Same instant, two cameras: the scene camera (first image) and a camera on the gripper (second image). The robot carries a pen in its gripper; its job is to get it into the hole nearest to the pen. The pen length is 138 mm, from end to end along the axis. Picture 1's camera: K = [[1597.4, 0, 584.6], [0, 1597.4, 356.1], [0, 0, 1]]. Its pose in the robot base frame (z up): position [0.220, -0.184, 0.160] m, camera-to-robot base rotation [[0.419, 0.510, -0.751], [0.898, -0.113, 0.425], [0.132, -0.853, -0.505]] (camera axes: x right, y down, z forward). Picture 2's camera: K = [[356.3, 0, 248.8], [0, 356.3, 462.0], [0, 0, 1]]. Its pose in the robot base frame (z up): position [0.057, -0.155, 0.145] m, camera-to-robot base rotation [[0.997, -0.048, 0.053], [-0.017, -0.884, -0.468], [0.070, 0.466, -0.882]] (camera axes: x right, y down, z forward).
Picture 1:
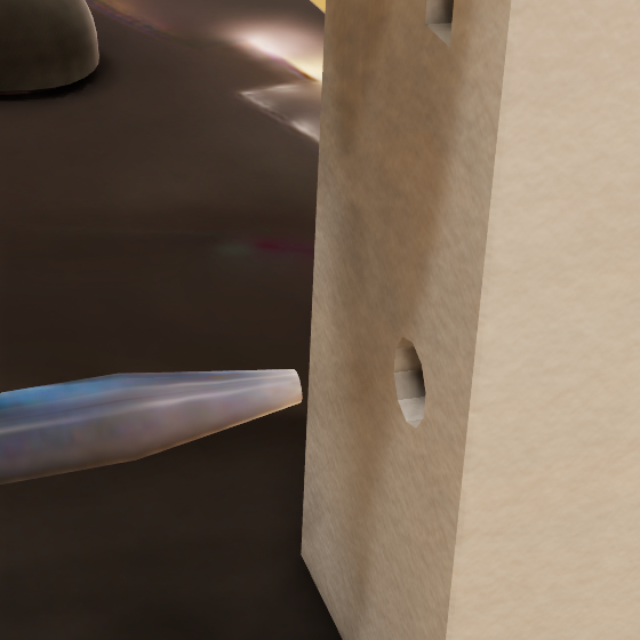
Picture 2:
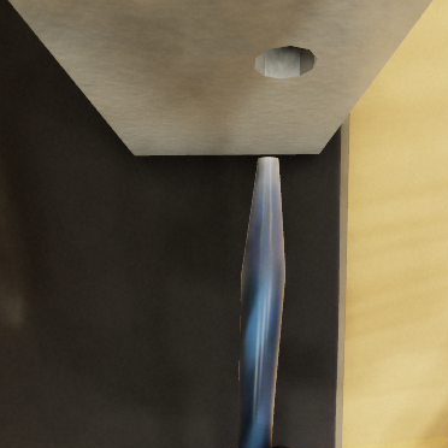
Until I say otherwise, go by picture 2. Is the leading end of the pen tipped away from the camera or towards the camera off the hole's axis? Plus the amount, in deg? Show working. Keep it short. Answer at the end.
Leading end at (268, 158)
50 mm back along its center line: (260, 401)
If it were straight, that would be at (266, 408)
The difference has a component of 5.5 px away from the camera
At about 1.25 px/mm, that's 5.5 / 1.25 = 4.4 mm
Its rear end leans asin(4.4 / 50) = 5° that way, so its leading end points towards the camera
Answer: Towards, 5 deg
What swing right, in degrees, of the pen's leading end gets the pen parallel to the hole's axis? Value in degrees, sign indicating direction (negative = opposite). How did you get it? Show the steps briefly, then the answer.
Leading end at (268, 158)
50 mm back along its center line: (260, 401)
If it were straight, that would be at (266, 408)
The difference has a component of 6.4 px left
At about 3.81 px/mm, that's 6.4 / 3.81 = 1.7 mm
Its rear end leans asin(1.7 / 50) = 2° that way, so its leading end points right
Answer: -2
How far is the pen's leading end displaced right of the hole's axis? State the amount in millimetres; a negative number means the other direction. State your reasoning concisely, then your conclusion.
Leading end at (268, 158), hole at (285, 63)
Gap along the axis ≈ 12.8 mm
Pushed straight in, it lands at (268, 64)
Its miss has a component of 16.7 px left
Scale that way ≈ 5.77 px/mm
Offset = 16.7 / 5.77 = 2.9 mm
Answer: -2.9
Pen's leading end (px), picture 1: (297, 385)
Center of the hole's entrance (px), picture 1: (409, 382)
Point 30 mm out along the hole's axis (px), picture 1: (154, 414)
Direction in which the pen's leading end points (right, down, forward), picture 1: [0.92, -0.18, 0.36]
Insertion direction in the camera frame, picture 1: [0.90, -0.11, 0.42]
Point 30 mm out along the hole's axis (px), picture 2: (281, 261)
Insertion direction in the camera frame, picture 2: [-0.02, -0.88, -0.47]
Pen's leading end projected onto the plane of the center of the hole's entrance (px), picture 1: (401, 372)
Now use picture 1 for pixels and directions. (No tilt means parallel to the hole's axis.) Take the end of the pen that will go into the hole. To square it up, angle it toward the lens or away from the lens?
Away from the lens
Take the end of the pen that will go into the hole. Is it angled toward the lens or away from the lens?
Toward the lens
